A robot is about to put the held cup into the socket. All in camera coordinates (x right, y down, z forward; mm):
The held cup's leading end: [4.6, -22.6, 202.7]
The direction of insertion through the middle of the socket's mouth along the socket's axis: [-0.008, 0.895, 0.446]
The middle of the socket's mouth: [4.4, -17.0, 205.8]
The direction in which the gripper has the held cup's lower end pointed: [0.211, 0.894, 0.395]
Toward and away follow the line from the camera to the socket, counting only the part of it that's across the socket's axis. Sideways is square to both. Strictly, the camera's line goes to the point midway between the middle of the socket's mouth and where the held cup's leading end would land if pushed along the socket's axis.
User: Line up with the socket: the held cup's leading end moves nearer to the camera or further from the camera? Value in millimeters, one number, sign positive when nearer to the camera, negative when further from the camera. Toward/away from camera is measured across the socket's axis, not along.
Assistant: 0
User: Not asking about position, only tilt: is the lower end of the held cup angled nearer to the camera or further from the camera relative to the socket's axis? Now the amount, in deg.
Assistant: 2° nearer
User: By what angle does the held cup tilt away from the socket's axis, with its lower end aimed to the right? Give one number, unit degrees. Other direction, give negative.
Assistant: +13
